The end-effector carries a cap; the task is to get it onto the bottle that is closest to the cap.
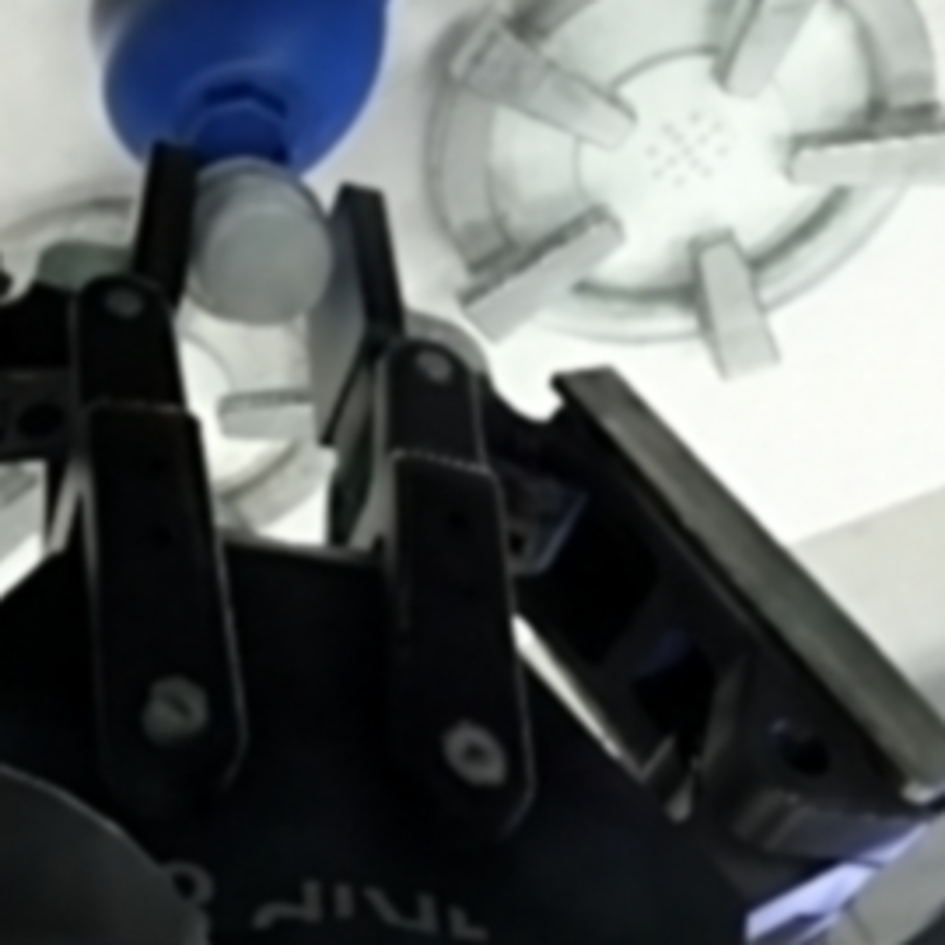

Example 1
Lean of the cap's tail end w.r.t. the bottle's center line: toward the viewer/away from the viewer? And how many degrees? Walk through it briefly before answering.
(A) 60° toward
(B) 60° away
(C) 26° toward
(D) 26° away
Leading end at (244, 237)
20 mm back along its center line: (262, 256)
If it were straight, that would be at (246, 316)
The difference has a component of 50.0 px toward the viewer
At about 5.73 px/mm, that's 50.0 / 5.73 = 8.7 mm
Its tail end leans asin(8.7 / 20) = 26° that way, so its leading end points away from the viewer
Answer: C
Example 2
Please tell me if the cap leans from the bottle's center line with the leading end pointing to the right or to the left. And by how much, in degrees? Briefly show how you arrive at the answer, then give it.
Leading end at (244, 237)
20 mm back along its center line: (262, 256)
If it were straight, that would be at (246, 316)
The difference has a component of 17.5 px to the right
At about 7.09 px/mm, that's 17.5 / 7.09 = 2.5 mm
Its tail end leans asin(2.5 / 20) = 7° that way, so its leading end points to the left
Answer: 7° left
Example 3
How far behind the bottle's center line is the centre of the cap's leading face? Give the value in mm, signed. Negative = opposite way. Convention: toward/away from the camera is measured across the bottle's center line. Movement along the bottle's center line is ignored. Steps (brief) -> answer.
Leading end at (244, 237), bottle at (239, 150)
Gap along the axis ≈ 26.6 mm
Pushed straight on, it lands at (241, 150)
Its miss has a component of 0.0 px away from the viewer
Scale that way ≈ 5.09 px/mm
Offset = 0.0 / 5.09 = 0.0 mm
Answer: 0.0
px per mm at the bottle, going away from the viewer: 5.1
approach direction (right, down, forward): [-0.04, -0.59, 0.81]
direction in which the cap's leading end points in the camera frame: [-0.16, -0.17, 0.97]
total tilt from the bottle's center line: 27°
